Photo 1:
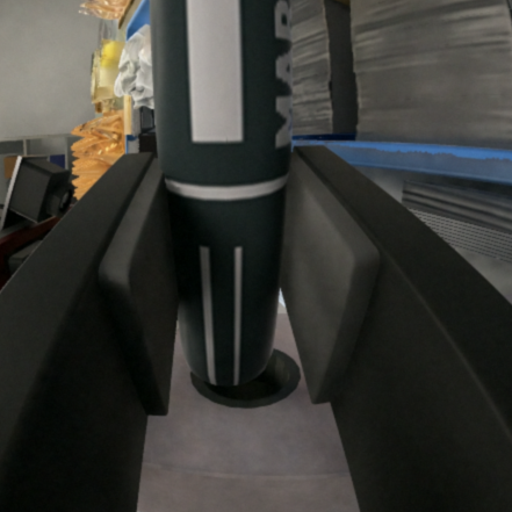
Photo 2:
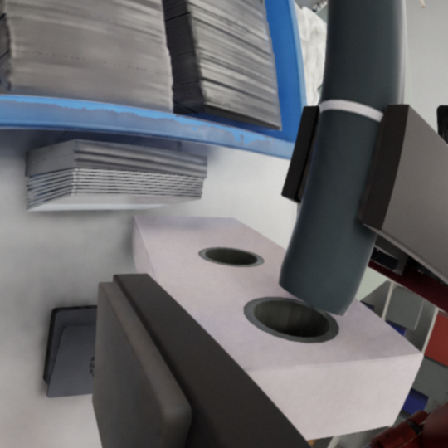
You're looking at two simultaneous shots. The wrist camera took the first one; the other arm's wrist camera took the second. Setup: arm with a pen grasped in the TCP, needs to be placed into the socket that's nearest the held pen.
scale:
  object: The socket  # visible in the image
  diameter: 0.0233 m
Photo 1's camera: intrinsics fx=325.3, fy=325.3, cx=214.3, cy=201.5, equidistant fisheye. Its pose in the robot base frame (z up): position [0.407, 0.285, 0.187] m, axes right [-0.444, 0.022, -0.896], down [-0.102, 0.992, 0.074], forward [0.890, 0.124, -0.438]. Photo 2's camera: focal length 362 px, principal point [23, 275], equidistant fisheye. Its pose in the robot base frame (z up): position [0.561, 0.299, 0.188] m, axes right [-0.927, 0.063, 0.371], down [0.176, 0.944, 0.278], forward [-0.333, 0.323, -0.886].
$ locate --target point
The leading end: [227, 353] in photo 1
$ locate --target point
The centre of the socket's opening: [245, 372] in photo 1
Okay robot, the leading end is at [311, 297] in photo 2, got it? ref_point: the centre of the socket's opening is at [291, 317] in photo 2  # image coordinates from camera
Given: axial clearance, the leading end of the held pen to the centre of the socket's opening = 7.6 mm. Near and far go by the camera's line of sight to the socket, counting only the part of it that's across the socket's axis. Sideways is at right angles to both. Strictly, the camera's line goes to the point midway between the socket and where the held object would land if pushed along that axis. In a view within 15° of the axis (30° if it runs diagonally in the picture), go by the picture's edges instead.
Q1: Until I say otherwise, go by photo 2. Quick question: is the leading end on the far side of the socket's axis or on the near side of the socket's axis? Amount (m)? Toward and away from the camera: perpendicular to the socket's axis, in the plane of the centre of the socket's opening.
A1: Near side, 0.0025 m

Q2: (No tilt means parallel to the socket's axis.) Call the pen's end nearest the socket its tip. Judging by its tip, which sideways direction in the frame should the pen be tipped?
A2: Right

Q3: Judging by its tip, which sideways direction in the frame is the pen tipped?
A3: Left

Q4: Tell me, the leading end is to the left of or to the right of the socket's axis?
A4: Right

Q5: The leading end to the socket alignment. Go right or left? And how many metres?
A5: Left, 0.0045 m
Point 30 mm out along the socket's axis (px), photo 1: [247, 268]
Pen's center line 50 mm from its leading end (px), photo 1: [224, 154]
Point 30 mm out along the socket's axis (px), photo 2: [308, 207]
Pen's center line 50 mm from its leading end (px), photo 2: [361, 112]
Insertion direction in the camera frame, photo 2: [0.06, 0.94, 0.32]
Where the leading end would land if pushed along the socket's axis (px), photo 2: [305, 324]
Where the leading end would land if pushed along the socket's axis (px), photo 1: [227, 376]

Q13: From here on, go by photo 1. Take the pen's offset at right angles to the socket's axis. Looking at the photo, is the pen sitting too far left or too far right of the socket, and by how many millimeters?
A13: Too far left, 4.7 mm
